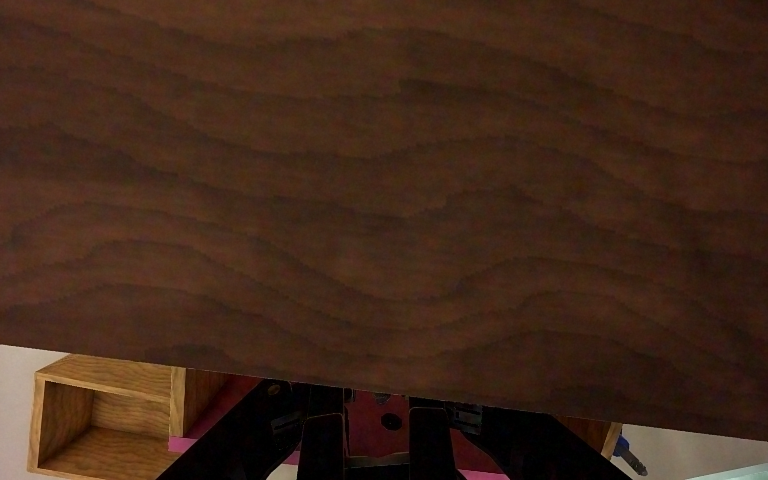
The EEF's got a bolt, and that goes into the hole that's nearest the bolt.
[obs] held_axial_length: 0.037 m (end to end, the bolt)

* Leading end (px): (382,401)
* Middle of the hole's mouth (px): (391,420)
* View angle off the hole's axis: 49 deg
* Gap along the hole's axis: 9.1 mm
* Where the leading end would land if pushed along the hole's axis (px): (379,416)

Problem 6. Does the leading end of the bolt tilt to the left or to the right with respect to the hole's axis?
Right
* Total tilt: 13 deg
